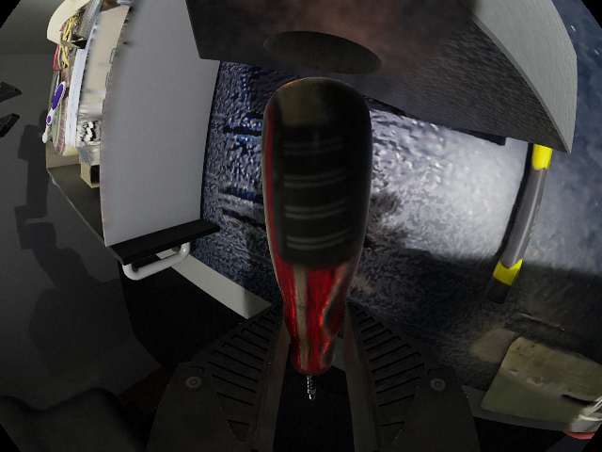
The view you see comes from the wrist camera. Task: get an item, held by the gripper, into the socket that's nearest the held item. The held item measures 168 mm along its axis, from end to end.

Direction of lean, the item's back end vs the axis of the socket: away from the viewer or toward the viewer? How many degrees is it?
away, 5°
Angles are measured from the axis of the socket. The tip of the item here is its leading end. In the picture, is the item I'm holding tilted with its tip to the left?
Yes
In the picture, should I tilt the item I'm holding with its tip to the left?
No
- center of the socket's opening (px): [322, 55]
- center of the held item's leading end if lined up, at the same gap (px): [318, 77]
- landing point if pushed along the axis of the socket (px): [321, 55]
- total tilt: 12°
